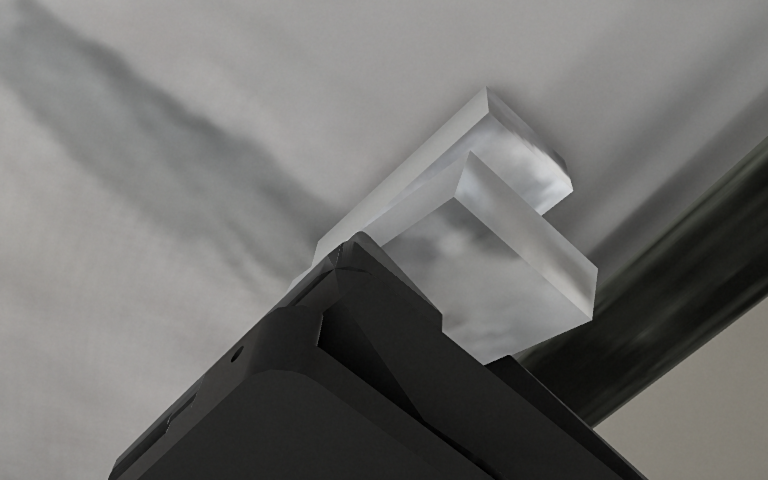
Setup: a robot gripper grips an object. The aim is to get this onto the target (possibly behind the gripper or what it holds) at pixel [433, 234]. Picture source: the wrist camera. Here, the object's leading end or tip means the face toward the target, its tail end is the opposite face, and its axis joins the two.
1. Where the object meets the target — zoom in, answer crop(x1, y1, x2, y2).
crop(220, 10, 690, 480)
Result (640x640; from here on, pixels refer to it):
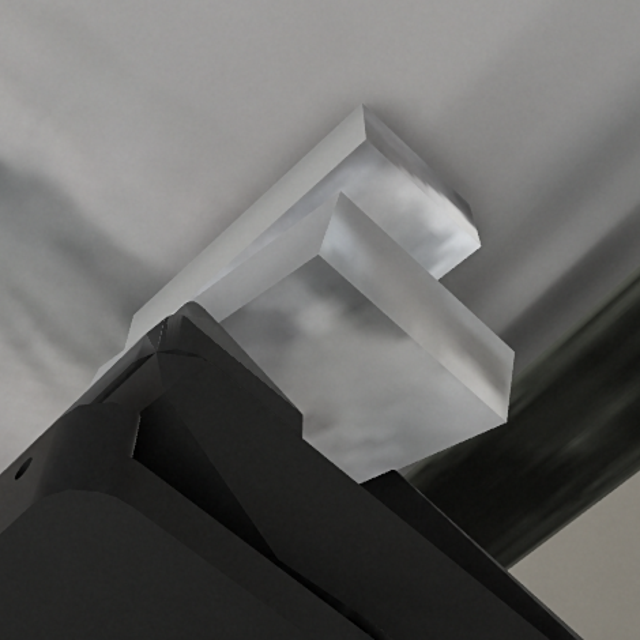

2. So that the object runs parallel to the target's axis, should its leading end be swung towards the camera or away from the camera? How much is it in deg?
9° away

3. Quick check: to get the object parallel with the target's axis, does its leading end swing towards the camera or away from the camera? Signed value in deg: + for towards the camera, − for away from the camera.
-9

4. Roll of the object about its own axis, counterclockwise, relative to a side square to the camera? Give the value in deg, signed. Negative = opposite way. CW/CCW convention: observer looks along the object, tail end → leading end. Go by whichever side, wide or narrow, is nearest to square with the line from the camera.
-29

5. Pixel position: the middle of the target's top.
(291, 306)

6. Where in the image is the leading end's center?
(286, 360)

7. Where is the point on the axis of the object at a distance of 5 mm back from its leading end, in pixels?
(280, 378)

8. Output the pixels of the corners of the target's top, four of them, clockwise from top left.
(119, 359), (366, 136), (483, 246), (231, 441)

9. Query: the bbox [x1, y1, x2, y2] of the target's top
[119, 136, 483, 441]

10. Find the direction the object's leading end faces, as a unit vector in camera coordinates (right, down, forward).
[0.29, -0.66, 0.69]

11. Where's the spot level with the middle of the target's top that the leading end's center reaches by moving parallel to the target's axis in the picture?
(288, 299)
